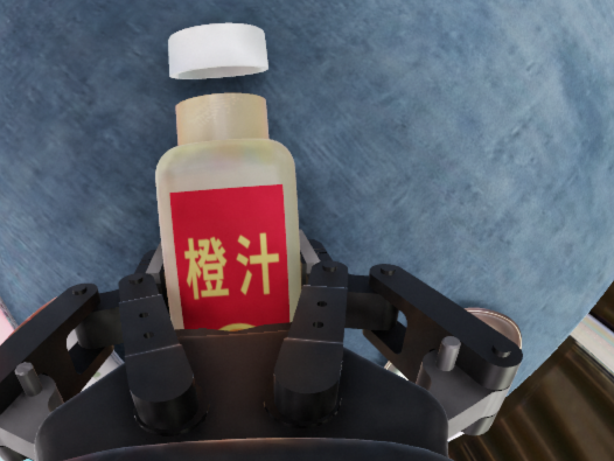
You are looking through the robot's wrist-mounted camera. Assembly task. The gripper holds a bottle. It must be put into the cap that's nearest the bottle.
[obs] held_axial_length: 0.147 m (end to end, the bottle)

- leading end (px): [220, 104]
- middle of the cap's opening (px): [219, 72]
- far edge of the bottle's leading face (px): [221, 113]
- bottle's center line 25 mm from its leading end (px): [225, 167]
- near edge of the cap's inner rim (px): [218, 66]
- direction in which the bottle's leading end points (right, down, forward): [-0.07, -0.99, -0.12]
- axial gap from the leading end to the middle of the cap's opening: 13 mm
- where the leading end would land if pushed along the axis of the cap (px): [218, 71]
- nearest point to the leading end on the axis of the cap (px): [221, 104]
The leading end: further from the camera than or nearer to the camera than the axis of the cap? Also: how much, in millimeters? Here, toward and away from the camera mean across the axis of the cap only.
Hard to tell from this view: probably between 16 mm nearer and 1 mm further. I'd look again from closer, or from another side.
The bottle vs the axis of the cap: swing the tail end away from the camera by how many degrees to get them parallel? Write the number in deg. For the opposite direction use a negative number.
11.0
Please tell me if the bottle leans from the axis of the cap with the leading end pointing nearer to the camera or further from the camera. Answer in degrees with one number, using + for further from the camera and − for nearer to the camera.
11.0
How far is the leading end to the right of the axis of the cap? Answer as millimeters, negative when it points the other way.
0
